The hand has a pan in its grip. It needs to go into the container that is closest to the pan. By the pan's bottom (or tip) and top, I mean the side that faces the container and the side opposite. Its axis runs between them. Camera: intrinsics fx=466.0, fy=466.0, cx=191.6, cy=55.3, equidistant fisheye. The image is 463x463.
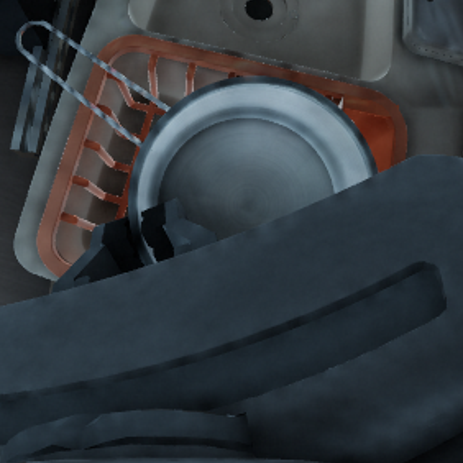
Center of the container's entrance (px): (235,183)
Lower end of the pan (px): (249,205)
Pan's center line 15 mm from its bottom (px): (254,202)
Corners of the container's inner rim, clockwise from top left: (114,40), (398,105), (366,330), (44,257)
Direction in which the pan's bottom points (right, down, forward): [-0.04, 0.37, 0.93]
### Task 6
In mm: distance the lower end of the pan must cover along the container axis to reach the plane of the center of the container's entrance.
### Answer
Can't tell exactly when looking along the axis: about 0 to 16 mm. A side view would help.
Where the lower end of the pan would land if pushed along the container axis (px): (247,206)
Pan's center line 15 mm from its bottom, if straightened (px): (253,200)
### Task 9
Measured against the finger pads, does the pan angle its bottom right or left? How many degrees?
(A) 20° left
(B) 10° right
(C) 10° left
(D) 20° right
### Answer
C
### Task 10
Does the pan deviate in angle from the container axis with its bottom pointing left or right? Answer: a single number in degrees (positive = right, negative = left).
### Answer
-2
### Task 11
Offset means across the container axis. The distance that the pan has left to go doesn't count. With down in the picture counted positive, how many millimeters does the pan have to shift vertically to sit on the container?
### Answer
-10.7 mm
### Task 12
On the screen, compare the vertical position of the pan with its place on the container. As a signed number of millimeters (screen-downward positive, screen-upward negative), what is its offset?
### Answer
+10.7 mm
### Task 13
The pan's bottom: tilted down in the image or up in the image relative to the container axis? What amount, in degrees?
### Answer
3° up
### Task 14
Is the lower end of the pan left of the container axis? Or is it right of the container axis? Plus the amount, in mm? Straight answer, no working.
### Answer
4.8 mm right
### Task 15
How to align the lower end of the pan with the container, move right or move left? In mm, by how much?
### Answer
4.8 mm left
